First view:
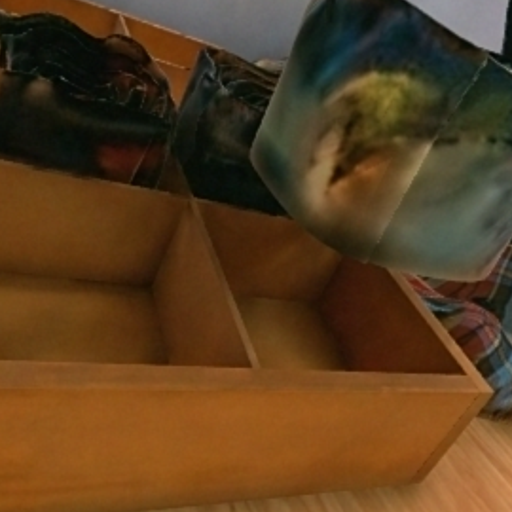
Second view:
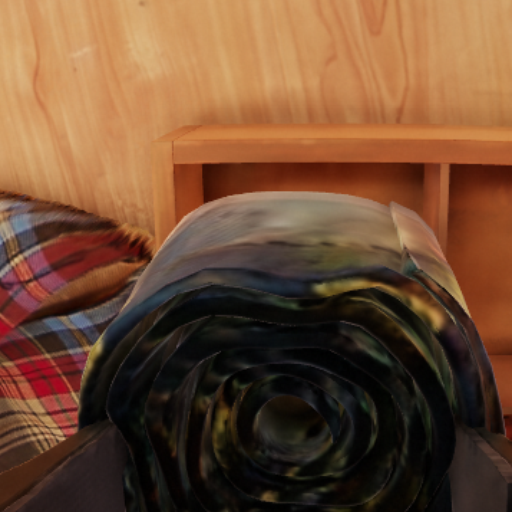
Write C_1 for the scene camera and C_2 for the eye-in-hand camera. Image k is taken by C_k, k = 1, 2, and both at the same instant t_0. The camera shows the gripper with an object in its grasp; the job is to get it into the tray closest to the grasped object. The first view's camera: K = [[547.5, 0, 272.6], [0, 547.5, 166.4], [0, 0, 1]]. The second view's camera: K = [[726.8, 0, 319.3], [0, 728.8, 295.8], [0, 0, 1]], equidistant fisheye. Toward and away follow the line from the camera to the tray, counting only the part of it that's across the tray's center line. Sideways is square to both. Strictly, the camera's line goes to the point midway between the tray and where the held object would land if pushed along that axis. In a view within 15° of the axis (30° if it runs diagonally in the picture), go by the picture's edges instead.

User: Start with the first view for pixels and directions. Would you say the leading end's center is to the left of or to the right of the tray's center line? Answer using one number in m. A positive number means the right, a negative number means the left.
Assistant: -0.0007
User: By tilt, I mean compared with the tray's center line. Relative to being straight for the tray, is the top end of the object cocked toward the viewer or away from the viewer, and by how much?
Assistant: Away from the viewer, 1.8°
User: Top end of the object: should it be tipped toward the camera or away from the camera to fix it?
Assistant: toward
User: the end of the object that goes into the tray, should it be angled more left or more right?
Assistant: left
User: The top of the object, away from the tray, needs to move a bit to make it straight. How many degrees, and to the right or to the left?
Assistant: 2.9° to the right
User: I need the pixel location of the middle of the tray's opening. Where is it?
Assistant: (322, 283)
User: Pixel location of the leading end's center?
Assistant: (364, 206)
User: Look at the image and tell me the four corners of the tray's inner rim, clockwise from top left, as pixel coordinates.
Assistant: (195, 200), (357, 231), (467, 377), (261, 370)
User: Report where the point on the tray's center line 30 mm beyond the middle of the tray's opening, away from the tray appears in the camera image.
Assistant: (361, 216)
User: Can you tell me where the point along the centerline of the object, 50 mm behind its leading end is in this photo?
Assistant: (434, 70)
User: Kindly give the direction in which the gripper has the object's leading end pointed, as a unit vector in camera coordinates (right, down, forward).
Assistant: [-0.38, 0.87, 0.32]
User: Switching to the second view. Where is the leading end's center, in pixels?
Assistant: (302, 334)
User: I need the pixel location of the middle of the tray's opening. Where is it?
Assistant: (307, 291)
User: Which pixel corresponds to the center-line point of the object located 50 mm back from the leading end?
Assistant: (294, 437)
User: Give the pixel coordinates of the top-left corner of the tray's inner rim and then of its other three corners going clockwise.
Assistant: (172, 162), (442, 161), (430, 409), (189, 406)
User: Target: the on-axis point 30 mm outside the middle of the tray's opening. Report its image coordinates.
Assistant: (302, 326)
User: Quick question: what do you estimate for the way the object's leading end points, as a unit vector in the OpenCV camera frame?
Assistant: [0.01, -0.38, 0.93]
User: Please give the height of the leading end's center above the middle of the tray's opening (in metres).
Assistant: 0.0336 m
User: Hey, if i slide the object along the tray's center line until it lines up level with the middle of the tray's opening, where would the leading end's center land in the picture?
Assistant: (308, 293)
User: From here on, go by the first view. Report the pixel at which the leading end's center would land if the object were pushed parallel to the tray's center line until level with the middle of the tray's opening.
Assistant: (321, 281)
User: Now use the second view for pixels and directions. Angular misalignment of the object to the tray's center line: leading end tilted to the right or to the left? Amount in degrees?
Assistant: Left, 1.4 deg
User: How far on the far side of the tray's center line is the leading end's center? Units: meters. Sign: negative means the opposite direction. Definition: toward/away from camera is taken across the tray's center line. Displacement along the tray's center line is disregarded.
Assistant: 0.0006
